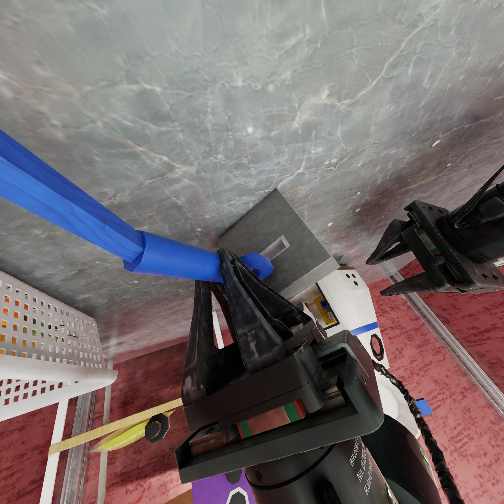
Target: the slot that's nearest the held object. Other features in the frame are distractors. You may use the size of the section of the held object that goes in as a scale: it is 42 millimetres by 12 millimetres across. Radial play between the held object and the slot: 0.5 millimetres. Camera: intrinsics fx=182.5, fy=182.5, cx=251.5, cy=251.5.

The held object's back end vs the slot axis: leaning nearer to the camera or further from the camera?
Nearer
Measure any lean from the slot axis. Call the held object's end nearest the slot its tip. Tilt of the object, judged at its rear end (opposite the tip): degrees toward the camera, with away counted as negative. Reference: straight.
6°
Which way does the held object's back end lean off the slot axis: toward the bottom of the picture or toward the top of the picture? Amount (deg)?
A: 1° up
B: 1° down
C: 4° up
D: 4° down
D
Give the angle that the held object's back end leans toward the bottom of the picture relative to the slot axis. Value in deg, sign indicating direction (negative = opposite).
+4
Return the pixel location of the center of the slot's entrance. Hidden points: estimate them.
(267, 255)
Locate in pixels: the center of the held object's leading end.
(258, 275)
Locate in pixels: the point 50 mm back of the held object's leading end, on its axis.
(226, 269)
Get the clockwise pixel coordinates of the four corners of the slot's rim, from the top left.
(250, 262), (280, 238), (286, 247), (254, 271)
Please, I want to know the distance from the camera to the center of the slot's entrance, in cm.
19.3 cm
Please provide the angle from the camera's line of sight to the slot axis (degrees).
36°
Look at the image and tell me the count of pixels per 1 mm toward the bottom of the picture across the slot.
0.9
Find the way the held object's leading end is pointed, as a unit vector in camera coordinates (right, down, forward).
[0.53, 0.21, 0.82]
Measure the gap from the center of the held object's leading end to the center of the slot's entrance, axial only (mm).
6 mm
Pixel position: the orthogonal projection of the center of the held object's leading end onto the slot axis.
(264, 253)
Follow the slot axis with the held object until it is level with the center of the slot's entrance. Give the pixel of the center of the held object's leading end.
(261, 276)
